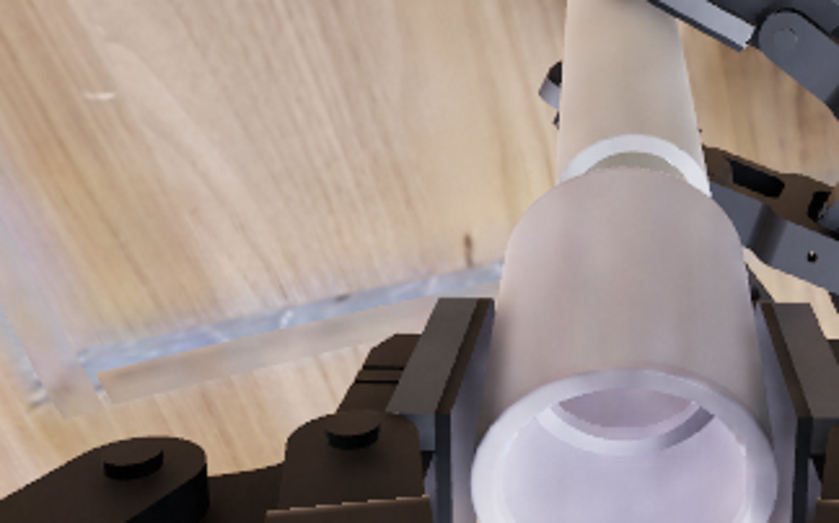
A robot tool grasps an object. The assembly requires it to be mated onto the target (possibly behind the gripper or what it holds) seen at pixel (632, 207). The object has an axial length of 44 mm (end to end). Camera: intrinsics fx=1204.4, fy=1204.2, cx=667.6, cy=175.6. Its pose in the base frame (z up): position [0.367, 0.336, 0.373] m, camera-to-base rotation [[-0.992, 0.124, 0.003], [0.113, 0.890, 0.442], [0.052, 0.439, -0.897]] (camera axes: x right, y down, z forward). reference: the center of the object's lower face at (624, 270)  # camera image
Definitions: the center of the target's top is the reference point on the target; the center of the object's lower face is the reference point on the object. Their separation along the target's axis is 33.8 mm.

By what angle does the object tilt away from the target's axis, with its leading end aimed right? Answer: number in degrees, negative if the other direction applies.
1.3

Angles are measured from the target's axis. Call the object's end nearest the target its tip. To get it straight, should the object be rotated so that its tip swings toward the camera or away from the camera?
Away from the camera

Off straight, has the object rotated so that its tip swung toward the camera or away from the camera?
Toward the camera

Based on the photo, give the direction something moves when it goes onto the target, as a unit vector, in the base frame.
[0.00, 0.00, -1.00]

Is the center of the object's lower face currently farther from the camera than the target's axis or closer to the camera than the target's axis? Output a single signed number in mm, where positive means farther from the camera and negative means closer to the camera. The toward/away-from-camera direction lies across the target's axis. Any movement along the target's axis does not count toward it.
-7.7

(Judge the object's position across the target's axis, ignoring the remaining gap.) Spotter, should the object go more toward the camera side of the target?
No

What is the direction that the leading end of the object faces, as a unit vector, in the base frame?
[-0.03, -0.05, -1.00]

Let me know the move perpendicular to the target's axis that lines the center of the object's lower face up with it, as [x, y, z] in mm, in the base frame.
[-0.9, 7.8, 0.0]

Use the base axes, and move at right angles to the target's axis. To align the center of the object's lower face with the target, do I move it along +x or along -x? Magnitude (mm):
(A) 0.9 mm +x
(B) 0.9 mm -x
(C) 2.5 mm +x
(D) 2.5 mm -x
B
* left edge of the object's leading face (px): (505, 275)
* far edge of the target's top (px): (635, 276)
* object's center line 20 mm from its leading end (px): (624, 357)
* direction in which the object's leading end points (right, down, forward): [-0.03, -0.48, 0.87]
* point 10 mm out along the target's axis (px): (633, 236)
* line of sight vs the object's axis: 33.4 degrees
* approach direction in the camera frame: [-0.05, -0.44, 0.90]
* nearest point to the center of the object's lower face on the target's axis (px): (638, 316)
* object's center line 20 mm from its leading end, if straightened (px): (628, 351)
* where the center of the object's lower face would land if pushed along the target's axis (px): (620, 167)
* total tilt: 3.1 degrees
